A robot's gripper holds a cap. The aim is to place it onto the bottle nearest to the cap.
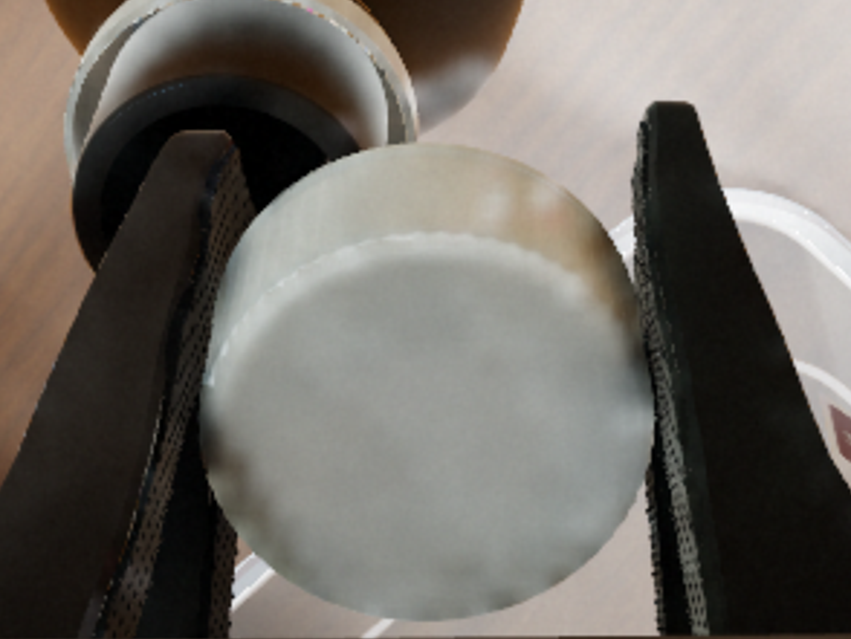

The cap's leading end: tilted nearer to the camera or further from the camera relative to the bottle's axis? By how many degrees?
further, 4°

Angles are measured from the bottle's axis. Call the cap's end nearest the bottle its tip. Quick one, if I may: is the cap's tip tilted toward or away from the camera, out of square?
Away

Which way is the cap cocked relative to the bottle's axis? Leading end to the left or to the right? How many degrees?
0°

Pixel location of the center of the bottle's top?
(225,217)

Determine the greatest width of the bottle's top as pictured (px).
314 px

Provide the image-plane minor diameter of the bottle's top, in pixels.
271 px

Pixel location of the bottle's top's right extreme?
(381,234)

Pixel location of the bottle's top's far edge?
(212,349)

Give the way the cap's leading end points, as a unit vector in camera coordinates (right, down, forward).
[-0.02, -0.36, 0.93]

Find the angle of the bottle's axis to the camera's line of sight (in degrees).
30°

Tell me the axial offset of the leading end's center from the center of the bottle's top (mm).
16.8 mm

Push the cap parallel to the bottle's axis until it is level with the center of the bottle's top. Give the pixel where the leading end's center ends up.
(428,222)
